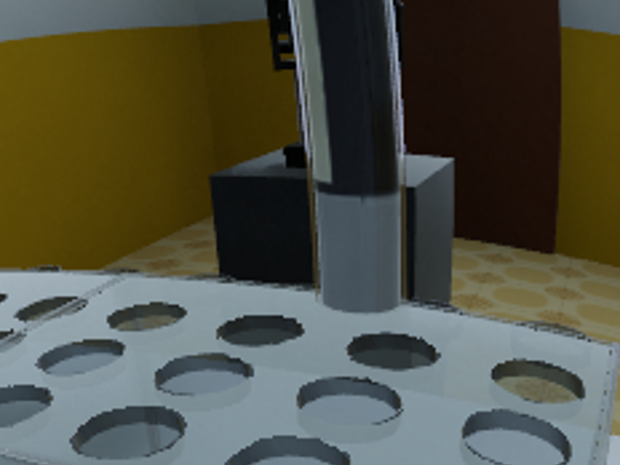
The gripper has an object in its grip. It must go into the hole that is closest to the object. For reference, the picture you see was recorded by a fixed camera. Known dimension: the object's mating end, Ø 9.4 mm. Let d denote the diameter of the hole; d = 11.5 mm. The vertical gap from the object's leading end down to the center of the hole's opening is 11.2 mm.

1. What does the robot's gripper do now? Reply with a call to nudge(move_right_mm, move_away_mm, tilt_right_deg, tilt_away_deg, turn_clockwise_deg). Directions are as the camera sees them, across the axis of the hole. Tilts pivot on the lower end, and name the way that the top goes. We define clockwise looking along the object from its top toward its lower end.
nudge(-1.1, -1.4, 1, 0, 0)
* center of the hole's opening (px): (349, 401)
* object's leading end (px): (361, 300)
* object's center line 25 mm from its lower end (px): (347, 58)
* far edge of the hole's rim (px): (350, 378)
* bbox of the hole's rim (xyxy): [296, 378, 401, 426]
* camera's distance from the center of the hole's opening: 8.2 cm
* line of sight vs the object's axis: 71°
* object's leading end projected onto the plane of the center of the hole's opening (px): (359, 395)
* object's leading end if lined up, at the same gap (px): (350, 304)
